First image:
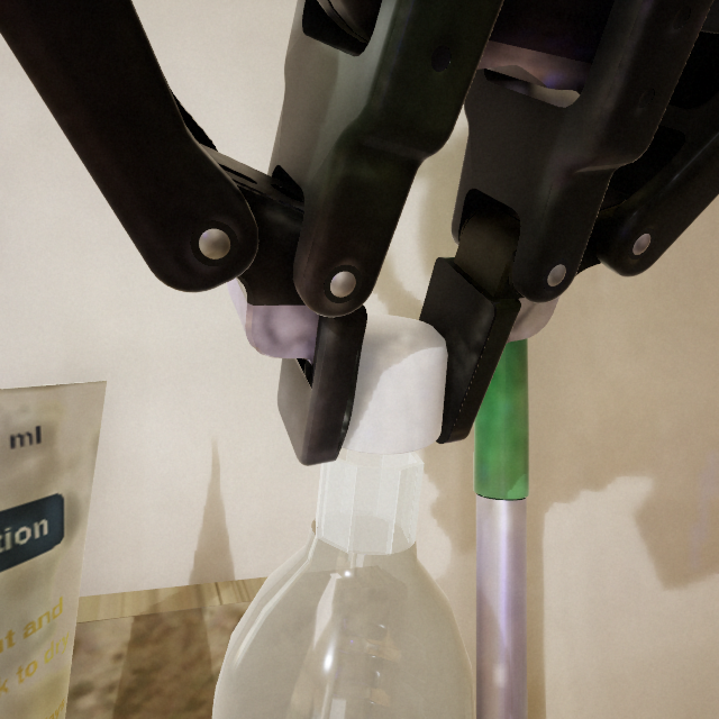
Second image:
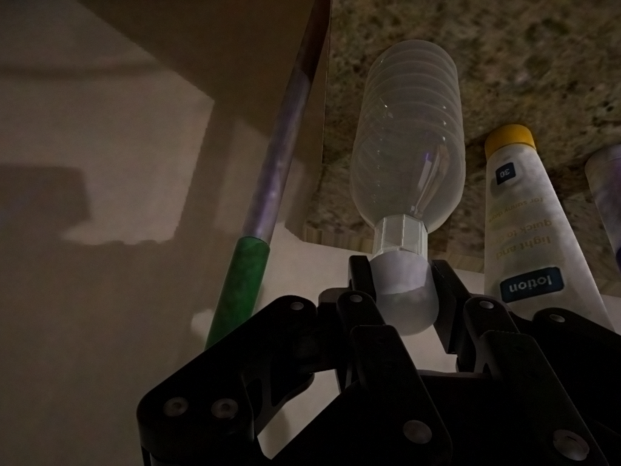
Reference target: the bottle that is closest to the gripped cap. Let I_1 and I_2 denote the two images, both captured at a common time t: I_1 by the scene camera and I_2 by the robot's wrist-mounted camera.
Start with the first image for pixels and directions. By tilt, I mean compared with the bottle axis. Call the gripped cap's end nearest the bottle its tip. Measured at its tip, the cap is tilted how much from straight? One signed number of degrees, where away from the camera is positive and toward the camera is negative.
+13°
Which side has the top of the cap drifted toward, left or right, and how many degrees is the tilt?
Left, 2°
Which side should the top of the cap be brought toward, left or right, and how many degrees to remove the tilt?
Right, 2°
